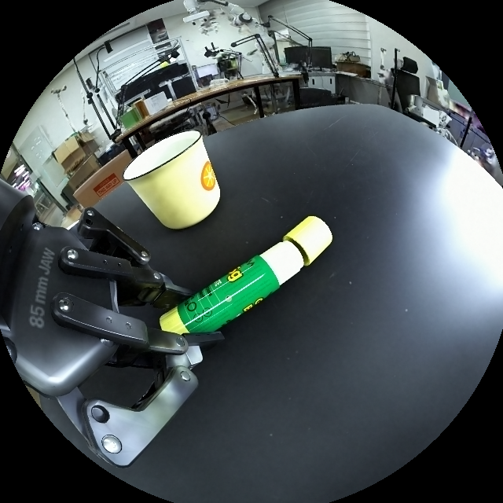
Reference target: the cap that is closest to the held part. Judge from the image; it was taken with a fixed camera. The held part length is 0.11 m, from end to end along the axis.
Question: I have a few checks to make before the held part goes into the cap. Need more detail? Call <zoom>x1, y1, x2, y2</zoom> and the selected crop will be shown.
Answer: <zoom>160, 180, 340, 360</zoom>
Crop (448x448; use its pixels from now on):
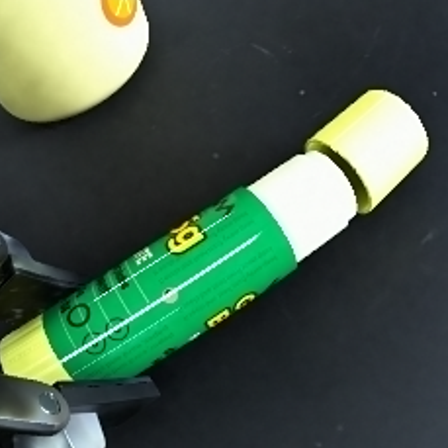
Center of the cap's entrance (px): (336, 177)
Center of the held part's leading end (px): (331, 184)
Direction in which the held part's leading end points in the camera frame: [0.82, -0.52, 0.22]
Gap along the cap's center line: 4 mm
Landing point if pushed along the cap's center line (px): (339, 176)

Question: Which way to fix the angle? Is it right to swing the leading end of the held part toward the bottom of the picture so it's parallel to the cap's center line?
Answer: No

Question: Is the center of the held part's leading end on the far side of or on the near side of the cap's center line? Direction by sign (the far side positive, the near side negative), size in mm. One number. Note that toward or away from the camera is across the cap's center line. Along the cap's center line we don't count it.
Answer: -2
